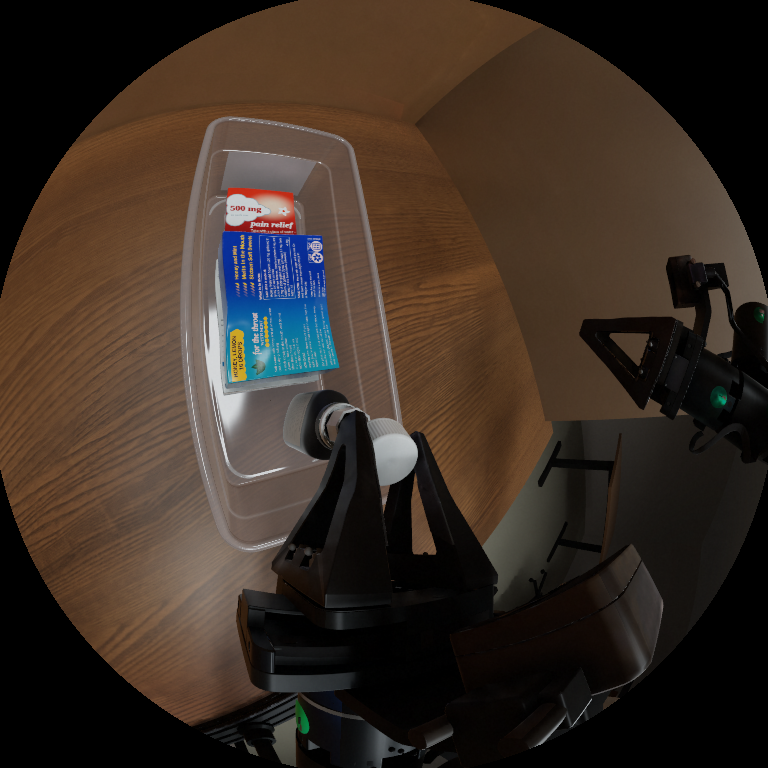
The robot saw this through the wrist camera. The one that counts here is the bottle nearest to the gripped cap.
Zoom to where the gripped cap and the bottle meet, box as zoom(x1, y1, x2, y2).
zoom(320, 370, 440, 490)
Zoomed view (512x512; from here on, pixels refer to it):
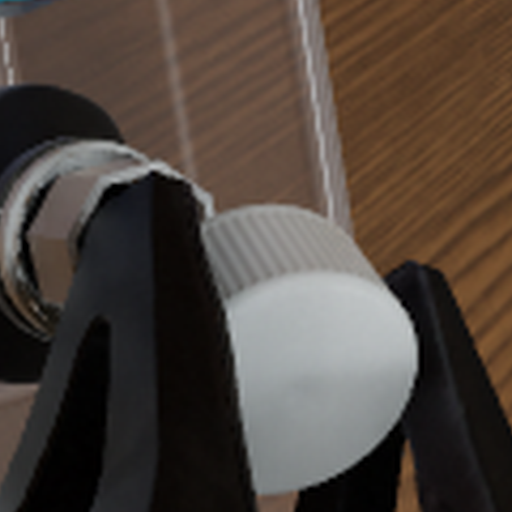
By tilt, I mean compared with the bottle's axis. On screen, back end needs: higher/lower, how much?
Higher, 26°
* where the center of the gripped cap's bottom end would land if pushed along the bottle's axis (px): (151, 298)
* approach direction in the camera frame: [-0.58, 0.08, 0.81]
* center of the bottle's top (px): (148, 251)
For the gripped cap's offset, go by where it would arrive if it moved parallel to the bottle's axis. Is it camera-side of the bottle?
No.
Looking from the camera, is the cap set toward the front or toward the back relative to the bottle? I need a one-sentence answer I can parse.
It is set toward the back.
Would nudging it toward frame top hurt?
No
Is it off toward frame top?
No
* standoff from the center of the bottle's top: 23 mm
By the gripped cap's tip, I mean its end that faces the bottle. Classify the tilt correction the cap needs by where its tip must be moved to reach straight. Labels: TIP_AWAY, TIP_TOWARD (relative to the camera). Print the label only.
TIP_TOWARD
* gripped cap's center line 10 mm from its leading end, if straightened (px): (301, 326)
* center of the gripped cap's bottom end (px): (250, 317)
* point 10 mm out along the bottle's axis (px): (186, 256)
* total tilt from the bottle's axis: 28°
